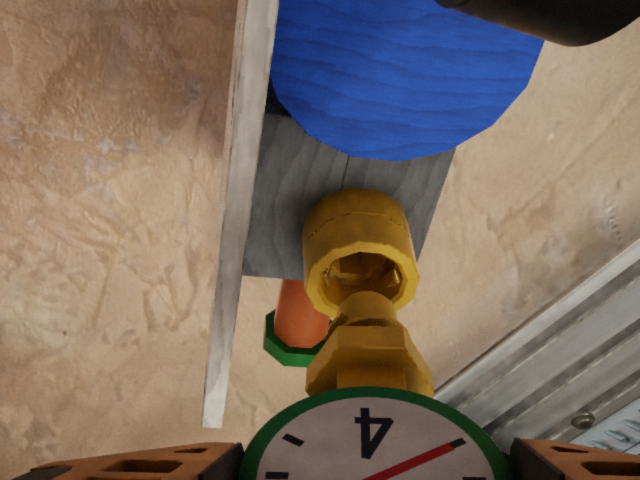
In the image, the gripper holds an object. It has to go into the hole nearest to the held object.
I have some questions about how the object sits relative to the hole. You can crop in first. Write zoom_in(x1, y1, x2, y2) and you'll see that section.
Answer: zoom_in(190, 120, 550, 480)
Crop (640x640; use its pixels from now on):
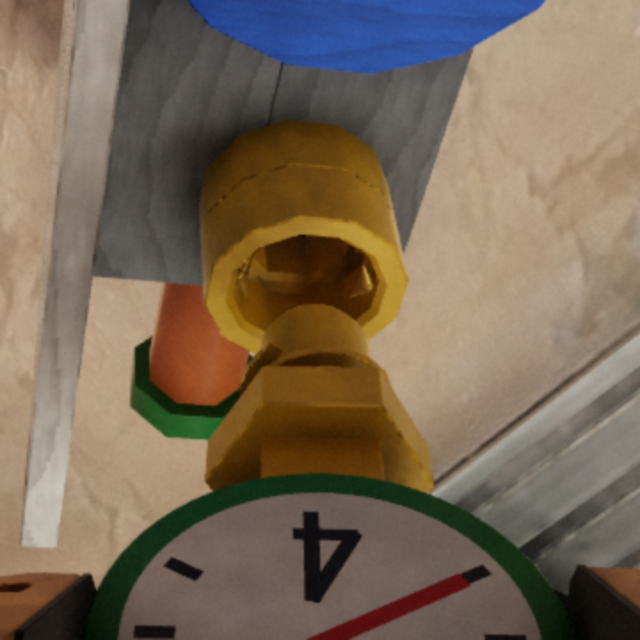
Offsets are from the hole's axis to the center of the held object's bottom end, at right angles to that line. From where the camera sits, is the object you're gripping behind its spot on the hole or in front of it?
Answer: In front
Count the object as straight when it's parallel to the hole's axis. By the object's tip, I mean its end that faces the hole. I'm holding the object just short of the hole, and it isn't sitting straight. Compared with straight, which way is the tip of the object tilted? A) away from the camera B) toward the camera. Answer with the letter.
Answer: A
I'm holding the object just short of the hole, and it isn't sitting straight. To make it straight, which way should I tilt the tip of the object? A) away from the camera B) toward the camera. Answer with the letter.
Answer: B
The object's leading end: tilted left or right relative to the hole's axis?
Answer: right
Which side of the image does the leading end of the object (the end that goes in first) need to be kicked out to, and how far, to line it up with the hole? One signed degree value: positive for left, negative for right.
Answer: 3°
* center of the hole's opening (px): (306, 293)
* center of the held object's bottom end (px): (314, 342)
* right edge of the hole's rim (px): (382, 283)
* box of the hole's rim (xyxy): [231, 238, 381, 345]
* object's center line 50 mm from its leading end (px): (323, 617)
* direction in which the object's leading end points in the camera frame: [0.03, -0.50, 0.87]
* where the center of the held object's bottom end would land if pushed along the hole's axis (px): (306, 284)
